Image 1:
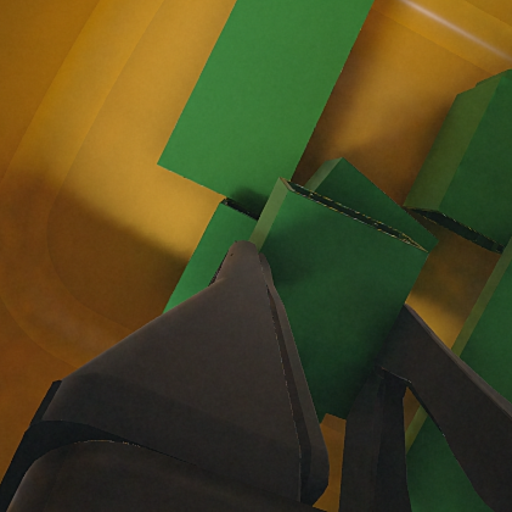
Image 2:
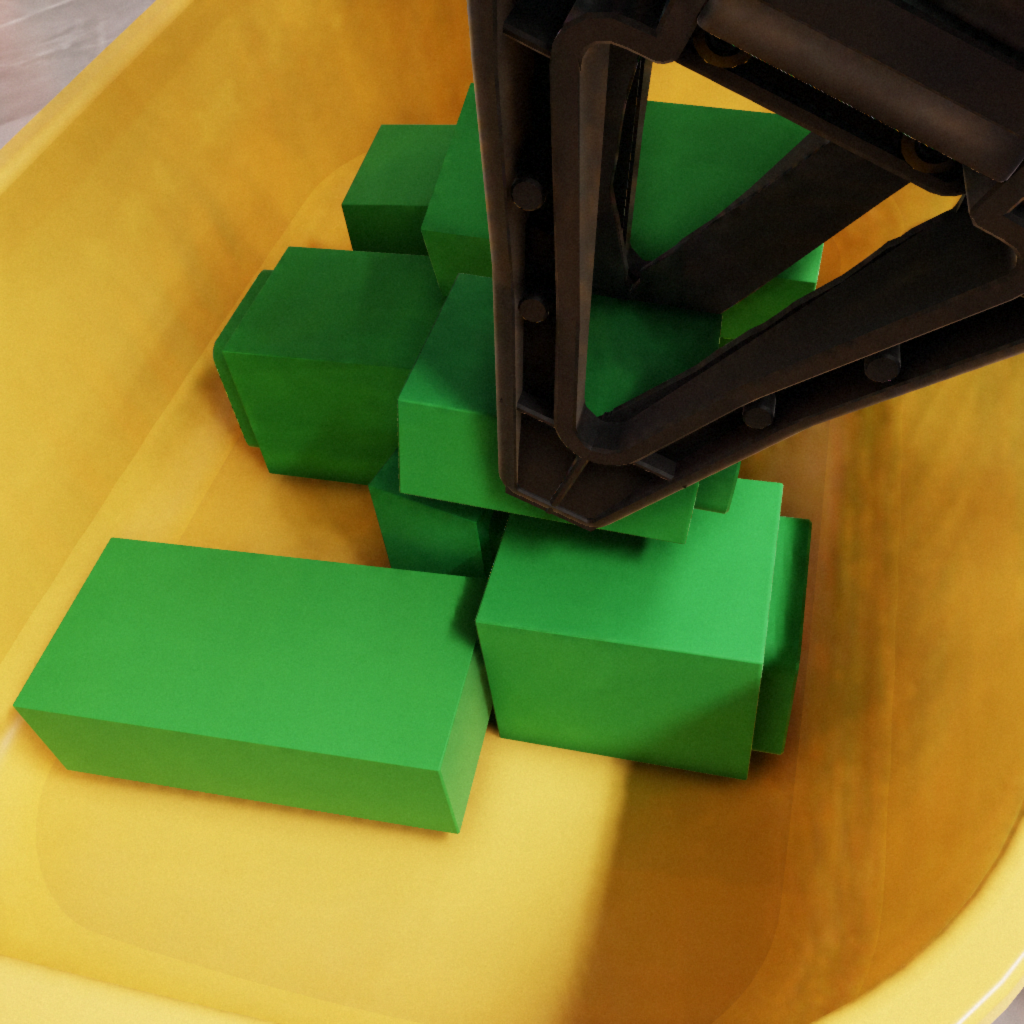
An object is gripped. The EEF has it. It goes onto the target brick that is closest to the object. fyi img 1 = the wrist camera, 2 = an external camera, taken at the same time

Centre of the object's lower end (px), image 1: (305,282)
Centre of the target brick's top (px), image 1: (242,304)
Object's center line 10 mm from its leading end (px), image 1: (313,299)
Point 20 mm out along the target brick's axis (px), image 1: (242,325)
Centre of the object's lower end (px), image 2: (560,445)
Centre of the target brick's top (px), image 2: (634,548)
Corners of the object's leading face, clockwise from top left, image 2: (456,362), (703,403), (685,546), (398,493)
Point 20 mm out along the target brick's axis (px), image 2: (632,448)
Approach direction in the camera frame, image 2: [0.10, 0.66, 0.75]
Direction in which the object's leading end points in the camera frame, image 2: [-0.06, 0.73, 0.68]
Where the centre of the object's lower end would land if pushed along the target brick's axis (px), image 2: (564,489)
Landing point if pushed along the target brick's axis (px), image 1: (301,275)

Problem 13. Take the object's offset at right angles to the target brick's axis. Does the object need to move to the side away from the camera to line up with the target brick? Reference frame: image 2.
No

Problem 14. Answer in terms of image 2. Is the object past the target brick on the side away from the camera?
Yes

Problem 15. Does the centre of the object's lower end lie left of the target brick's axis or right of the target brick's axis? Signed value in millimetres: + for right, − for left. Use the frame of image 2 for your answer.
-9.6

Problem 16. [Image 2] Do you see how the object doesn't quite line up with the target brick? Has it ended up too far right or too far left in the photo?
It's ended up too far left.

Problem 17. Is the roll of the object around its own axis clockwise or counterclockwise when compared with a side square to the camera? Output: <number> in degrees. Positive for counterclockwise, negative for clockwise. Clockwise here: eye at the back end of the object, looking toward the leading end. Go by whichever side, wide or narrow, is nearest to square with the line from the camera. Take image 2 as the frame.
-6

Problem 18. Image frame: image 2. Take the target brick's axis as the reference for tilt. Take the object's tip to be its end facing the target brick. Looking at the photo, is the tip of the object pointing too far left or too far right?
It's pointing too far left.

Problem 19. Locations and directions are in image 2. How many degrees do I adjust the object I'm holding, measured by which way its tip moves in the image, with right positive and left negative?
9°

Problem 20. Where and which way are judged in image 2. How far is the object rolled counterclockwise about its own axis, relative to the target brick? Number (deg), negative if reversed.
2

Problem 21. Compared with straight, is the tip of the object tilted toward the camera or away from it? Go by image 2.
The tip is tilted 6° toward the camera.

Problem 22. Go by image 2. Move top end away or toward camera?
toward
